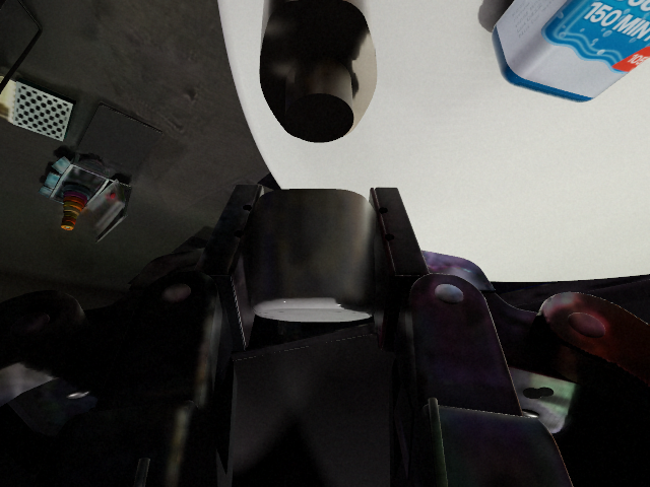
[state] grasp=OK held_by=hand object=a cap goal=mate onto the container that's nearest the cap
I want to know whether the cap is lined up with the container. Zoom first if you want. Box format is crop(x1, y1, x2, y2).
crop(70, 10, 440, 380)
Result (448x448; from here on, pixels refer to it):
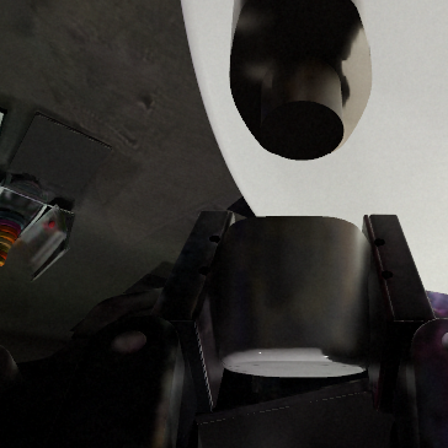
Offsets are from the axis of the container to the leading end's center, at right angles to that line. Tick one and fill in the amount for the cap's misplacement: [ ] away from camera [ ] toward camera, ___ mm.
Away from camera, 9.9 mm
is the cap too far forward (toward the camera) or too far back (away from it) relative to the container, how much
too far back, 9.9 mm
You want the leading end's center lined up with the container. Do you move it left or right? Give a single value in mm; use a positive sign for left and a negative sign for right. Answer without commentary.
-1.7
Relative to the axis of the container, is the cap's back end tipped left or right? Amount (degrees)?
1° left
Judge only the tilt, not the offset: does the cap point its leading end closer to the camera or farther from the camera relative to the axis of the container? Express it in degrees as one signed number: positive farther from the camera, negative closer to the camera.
-7
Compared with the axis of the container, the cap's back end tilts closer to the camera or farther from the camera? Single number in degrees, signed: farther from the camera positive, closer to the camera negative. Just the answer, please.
7
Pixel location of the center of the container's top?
(303, 133)
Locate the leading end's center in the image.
(297, 260)
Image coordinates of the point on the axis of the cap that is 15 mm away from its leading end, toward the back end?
(297, 329)
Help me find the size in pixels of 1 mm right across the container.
4.6
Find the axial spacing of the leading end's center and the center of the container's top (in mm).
25.7
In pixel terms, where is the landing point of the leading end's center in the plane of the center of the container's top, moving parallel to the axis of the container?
(296, 163)
